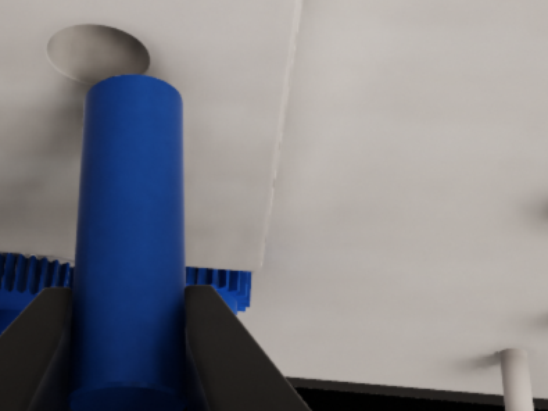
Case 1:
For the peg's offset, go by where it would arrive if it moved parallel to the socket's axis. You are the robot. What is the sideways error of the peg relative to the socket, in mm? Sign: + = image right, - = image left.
+6.8 mm
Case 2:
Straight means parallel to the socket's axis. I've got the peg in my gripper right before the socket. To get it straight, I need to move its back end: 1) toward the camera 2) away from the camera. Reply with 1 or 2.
2
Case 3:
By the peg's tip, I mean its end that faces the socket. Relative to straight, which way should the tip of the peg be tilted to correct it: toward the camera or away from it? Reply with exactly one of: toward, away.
toward
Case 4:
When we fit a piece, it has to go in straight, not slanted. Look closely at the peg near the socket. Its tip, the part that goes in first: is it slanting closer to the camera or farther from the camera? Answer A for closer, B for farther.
B
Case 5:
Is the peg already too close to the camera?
No
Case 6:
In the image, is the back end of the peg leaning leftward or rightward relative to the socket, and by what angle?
Rightward, 4.9°
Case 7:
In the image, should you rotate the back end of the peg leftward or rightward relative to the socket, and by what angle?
Leftward, 4.9°
